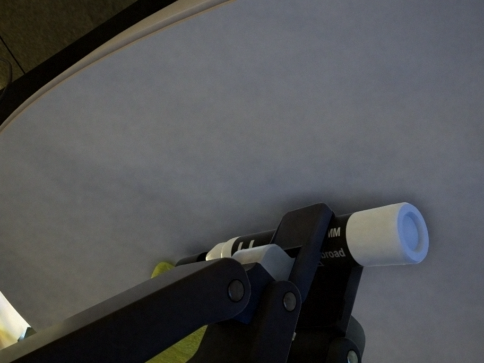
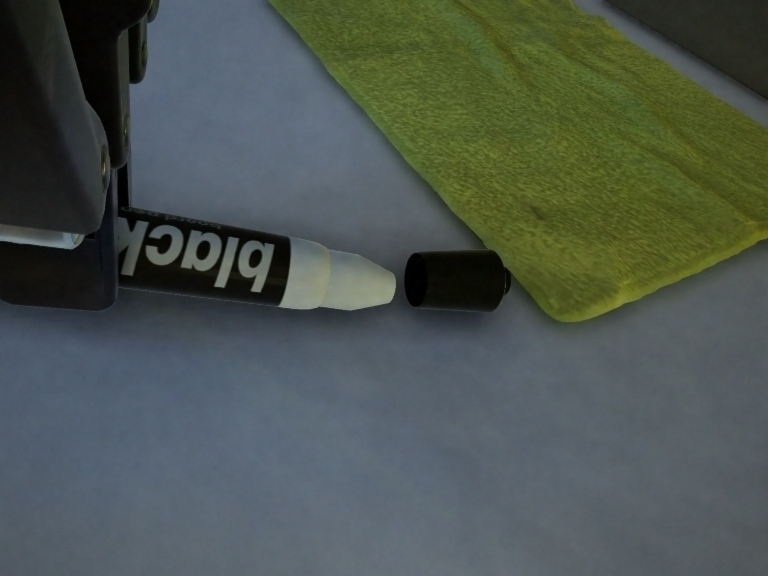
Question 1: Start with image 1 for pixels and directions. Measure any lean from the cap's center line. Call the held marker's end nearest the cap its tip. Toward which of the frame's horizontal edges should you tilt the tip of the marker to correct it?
Toward the bottom edge
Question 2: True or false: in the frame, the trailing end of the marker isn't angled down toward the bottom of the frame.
False
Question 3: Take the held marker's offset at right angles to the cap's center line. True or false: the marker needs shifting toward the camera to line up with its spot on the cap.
False
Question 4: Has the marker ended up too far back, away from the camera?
No
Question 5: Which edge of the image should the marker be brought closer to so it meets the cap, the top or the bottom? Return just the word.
bottom
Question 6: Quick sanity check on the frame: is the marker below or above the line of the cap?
Above
